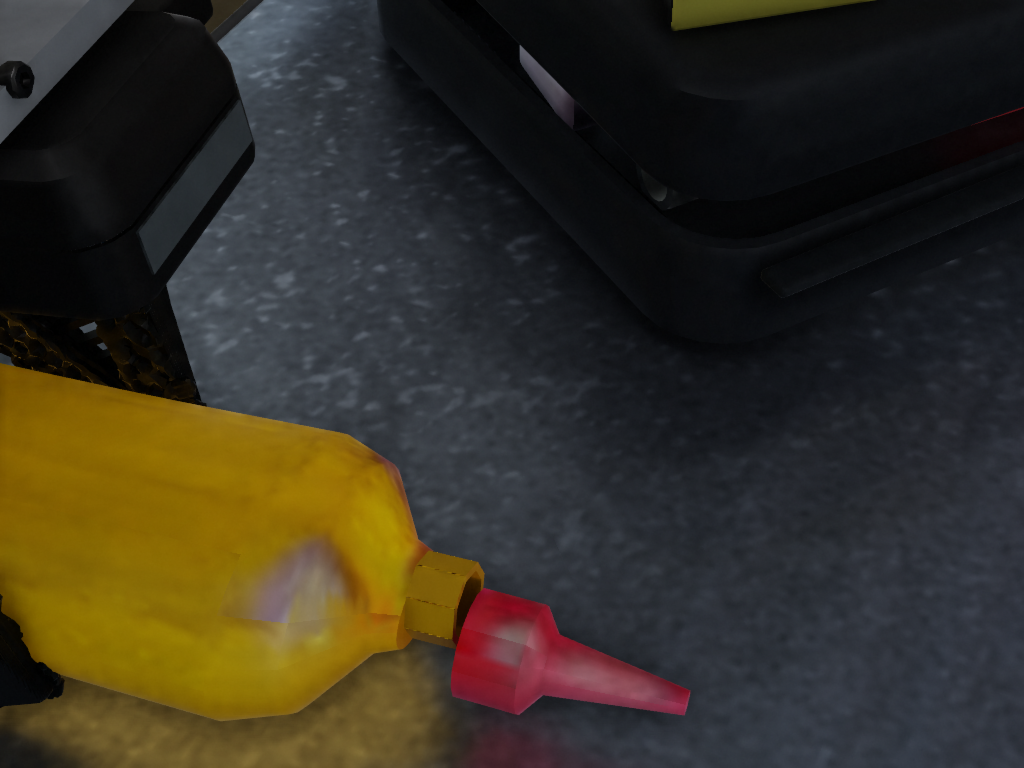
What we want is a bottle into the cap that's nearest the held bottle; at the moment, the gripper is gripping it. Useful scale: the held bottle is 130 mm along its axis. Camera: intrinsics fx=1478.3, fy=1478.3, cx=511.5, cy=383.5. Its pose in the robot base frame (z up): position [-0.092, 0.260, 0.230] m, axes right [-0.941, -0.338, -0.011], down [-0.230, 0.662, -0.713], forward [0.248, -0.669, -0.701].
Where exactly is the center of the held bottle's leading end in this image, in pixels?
(468, 606)
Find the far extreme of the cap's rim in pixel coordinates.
(482, 645)
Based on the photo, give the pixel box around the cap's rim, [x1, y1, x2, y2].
[454, 595, 488, 690]
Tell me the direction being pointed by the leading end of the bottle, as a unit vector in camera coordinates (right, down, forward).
[0.94, 0.19, -0.28]
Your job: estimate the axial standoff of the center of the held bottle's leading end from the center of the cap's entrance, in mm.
2
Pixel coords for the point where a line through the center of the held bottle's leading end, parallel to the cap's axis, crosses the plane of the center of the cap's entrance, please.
(477, 608)
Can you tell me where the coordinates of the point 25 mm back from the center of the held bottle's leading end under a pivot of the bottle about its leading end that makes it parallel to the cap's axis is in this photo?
(336, 568)
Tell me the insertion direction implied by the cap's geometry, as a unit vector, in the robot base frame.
[-1.00, 0.00, 0.01]
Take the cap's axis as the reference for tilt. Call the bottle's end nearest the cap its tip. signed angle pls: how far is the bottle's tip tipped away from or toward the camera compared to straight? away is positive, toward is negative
-2°
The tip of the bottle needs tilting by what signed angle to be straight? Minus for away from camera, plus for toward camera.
-2°
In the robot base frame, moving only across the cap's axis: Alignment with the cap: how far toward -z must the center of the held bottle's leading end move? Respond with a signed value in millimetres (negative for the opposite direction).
6
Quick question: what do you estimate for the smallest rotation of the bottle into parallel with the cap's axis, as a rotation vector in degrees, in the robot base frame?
[0, -3, 0]
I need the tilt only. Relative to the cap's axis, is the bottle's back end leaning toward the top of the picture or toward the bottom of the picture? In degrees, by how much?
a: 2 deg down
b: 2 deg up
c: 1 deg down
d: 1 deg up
a
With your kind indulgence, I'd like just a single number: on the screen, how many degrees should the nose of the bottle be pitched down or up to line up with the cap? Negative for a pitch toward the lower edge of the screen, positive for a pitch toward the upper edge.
-2°
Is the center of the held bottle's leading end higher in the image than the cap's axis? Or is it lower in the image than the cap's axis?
Higher
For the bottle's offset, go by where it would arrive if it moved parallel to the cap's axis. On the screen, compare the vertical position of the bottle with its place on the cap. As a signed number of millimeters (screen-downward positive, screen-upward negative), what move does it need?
+6 mm
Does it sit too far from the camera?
No.
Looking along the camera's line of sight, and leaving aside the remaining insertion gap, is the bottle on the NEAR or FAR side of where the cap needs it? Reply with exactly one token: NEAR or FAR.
NEAR
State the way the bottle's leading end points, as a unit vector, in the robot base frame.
[-1.00, -0.01, 0.06]
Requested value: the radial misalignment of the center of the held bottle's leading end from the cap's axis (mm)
6
